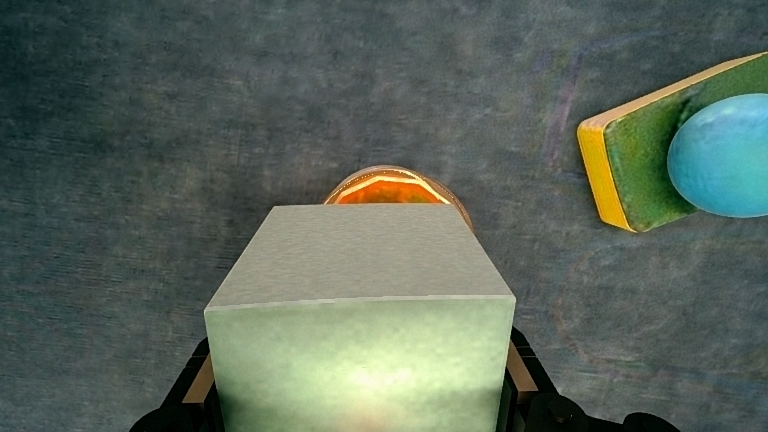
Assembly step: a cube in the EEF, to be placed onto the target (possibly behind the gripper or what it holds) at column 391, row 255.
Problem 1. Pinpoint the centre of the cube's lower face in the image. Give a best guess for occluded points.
[365, 281]
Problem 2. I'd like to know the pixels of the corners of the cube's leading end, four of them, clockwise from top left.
[273, 203], [454, 201], [443, 347], [289, 351]
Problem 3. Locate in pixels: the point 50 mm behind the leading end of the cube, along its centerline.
[365, 367]
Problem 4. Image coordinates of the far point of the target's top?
[400, 335]
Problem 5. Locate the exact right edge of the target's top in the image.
[477, 245]
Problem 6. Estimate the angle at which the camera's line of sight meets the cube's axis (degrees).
31°
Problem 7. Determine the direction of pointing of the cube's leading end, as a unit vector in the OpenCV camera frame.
[-0.04, -0.37, 0.93]
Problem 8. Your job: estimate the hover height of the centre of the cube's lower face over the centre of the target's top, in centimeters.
2.6 cm
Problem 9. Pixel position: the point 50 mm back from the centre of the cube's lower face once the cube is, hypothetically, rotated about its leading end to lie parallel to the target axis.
[366, 338]
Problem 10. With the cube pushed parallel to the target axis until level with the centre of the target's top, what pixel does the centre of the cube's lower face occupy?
[365, 264]
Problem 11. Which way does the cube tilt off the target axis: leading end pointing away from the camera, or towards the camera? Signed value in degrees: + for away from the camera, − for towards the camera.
-11
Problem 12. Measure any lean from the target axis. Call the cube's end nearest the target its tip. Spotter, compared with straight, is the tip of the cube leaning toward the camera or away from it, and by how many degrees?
Toward the camera, 11°
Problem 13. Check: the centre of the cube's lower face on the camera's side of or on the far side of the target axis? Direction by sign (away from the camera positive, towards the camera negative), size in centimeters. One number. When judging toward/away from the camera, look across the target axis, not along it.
0.3
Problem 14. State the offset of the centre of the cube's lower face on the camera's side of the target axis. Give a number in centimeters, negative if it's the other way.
-0.3
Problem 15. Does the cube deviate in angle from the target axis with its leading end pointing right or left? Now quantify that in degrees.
Right, 1°
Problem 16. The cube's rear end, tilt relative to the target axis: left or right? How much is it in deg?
Left, 1°
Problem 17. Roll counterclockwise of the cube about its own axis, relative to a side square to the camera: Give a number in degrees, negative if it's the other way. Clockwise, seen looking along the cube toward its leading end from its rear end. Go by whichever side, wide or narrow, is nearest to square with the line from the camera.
1
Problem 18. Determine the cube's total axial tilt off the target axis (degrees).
12°
